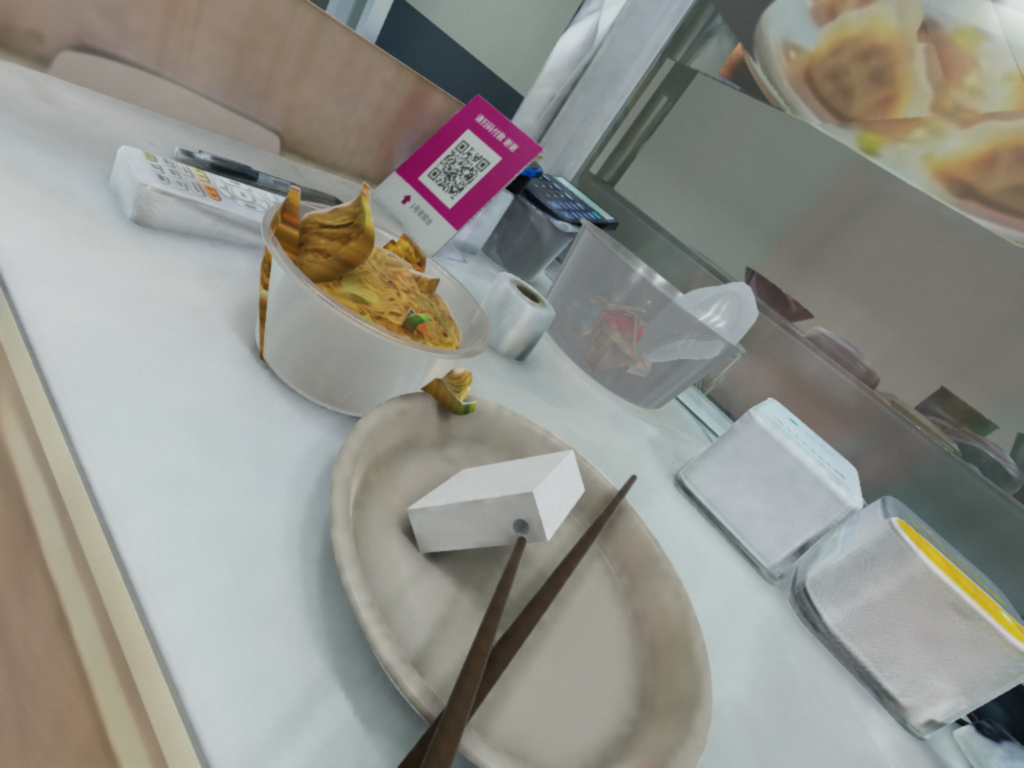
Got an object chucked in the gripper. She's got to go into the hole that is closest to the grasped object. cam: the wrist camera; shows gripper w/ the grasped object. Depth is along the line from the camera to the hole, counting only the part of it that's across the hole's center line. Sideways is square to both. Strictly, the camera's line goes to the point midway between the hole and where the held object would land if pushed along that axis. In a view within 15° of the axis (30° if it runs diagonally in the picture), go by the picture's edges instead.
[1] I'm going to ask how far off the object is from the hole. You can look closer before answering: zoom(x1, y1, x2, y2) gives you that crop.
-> zoom(460, 490, 560, 590)
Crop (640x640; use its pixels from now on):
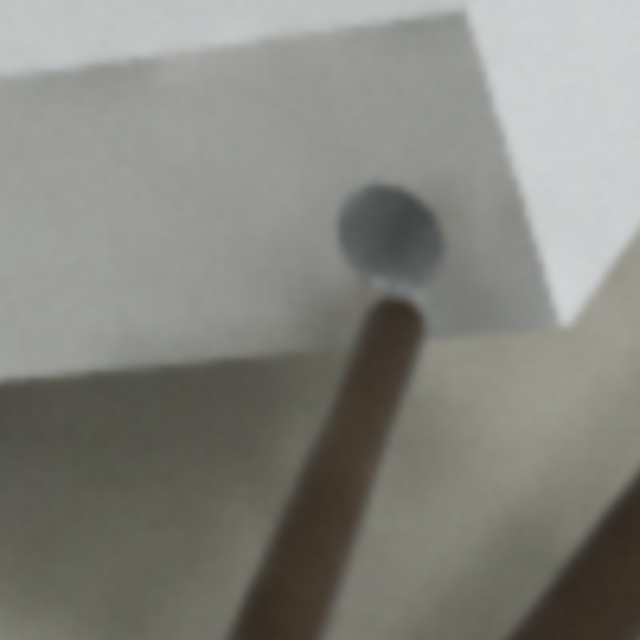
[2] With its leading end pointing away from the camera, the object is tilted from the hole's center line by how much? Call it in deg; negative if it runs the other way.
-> +7
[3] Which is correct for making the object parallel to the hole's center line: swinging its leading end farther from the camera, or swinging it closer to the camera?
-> Closer
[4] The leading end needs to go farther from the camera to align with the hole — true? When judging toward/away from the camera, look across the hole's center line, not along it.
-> No
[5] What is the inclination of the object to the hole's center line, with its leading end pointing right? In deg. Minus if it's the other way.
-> -10
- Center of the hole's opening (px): [389, 238]
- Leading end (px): [400, 315]
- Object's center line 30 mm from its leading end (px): [288, 611]
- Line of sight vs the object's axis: 31°
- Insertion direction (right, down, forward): [0.41, -0.19, 0.89]
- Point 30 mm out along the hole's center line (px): [161, 499]
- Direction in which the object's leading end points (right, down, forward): [0.21, -0.20, 0.96]
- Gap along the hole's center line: 2 mm
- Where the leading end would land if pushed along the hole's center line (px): [411, 302]
